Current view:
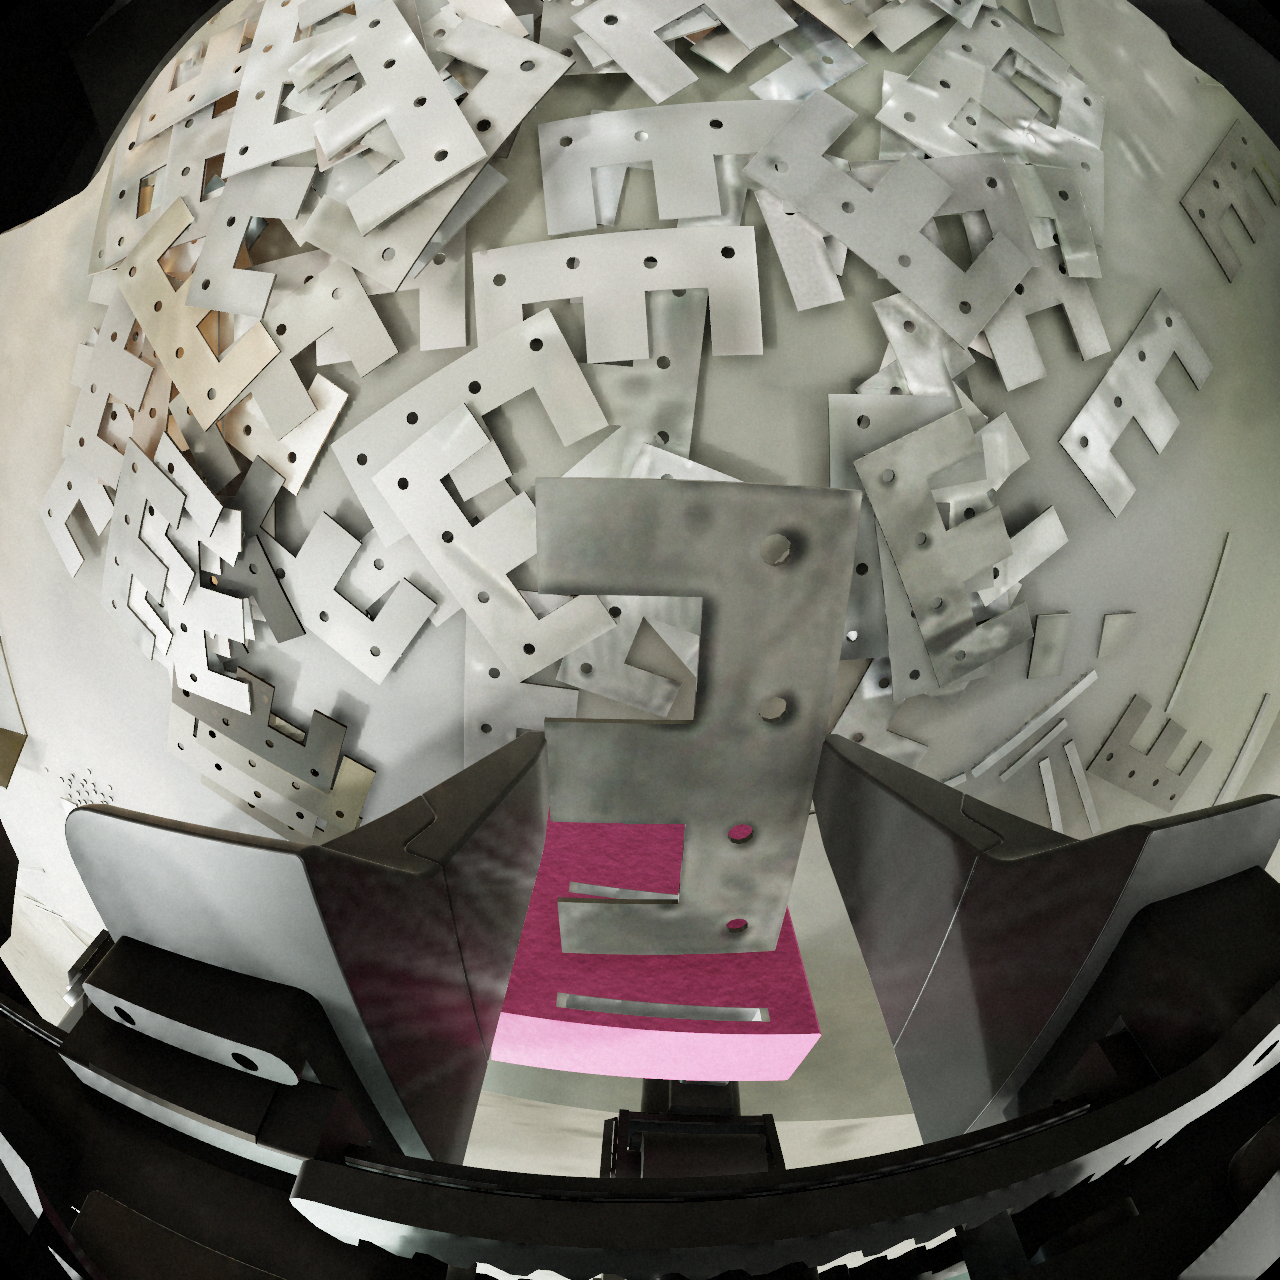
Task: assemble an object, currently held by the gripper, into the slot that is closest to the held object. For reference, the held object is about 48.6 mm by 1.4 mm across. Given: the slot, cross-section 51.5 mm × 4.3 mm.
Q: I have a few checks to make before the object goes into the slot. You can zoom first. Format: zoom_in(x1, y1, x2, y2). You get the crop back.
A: zoom_in(300, 360, 1050, 1110)
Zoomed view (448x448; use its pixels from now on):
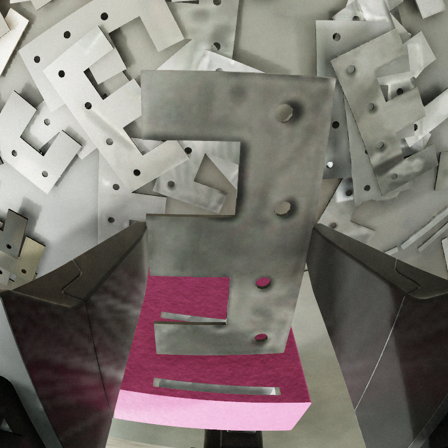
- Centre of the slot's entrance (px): (218, 388)
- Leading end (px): (220, 353)
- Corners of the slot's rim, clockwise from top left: (159, 378), (274, 387), (275, 394), (158, 386)
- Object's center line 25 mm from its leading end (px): (224, 309)
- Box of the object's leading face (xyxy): [156, 350, 283, 353]
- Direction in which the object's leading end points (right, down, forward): [-0.02, 0.92, 0.39]
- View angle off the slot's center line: 35°
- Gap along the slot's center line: 26.9 mm
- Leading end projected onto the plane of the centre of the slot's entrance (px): (207, 390)
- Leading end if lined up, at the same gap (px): (233, 352)
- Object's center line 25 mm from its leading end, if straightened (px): (236, 308)
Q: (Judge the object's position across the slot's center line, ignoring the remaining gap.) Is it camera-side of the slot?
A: Yes.
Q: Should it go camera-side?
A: No.
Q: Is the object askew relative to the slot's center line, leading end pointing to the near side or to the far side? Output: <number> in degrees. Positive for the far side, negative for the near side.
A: 4
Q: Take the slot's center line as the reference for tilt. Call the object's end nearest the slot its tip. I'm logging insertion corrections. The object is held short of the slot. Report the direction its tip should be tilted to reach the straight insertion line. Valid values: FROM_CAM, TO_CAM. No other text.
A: TO_CAM
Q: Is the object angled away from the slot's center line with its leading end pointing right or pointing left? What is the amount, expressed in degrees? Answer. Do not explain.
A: 8° right
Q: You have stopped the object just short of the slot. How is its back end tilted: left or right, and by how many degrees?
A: Left, 8°
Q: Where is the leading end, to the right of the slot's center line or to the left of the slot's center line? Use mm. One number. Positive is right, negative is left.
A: -4.2
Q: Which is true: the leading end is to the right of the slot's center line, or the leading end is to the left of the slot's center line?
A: Left
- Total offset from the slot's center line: 5.1 mm
